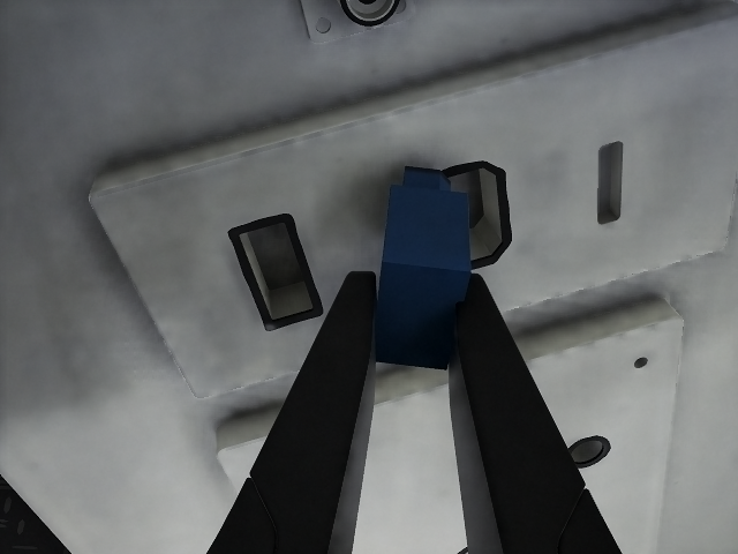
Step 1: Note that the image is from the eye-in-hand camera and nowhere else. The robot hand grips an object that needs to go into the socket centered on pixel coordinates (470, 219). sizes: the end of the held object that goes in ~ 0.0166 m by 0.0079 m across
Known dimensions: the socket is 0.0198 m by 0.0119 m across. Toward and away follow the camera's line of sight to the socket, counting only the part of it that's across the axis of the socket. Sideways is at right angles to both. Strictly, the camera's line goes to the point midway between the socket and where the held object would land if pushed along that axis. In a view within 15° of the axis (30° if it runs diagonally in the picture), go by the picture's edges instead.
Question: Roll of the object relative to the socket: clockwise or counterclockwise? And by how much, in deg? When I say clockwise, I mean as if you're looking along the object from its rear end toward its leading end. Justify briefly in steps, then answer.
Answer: Across its leading end, its midline runs from [399, 205] to [444, 210]
Matched to the socket, that would run from [399, 210] to [444, 205]
So it's rolled about 16° clockwise
So: 16 degrees clockwise

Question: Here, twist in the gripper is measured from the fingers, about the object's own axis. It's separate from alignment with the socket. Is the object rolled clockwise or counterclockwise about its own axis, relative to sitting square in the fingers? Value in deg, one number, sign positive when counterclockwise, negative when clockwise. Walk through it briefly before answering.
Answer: Across its leading end, its midline runs from [399, 205] to [444, 210]
Square in the fingers, that would run from [399, 207] to [445, 209]
So it's rolled about 6° clockwise
So: -6

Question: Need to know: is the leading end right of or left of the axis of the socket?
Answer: Left

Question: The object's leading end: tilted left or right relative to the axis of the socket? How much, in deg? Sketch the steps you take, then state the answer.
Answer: Leading end at [422, 208]
20 mm back along its center line: [418, 288]
If it were straight, that would be at [455, 272]
The difference has a component of 40.6 px left
At about 6.64 px/mm, that's 40.6 / 6.64 = 6.1 mm
Its rear end leans asin(6.1 / 20) = 18° that way, so its leading end points right
So: 18 degrees right

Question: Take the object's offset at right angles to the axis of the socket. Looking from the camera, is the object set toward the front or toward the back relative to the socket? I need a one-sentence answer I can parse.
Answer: It is set toward the front.

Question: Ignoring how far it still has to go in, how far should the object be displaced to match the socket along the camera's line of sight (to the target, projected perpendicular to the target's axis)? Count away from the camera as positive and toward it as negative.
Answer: +9.5 mm

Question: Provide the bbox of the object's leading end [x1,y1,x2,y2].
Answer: [395, 165, 449, 244]

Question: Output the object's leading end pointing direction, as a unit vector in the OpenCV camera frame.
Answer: [0.09, -0.68, 0.72]

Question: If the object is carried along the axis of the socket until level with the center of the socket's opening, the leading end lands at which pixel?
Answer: [417, 199]
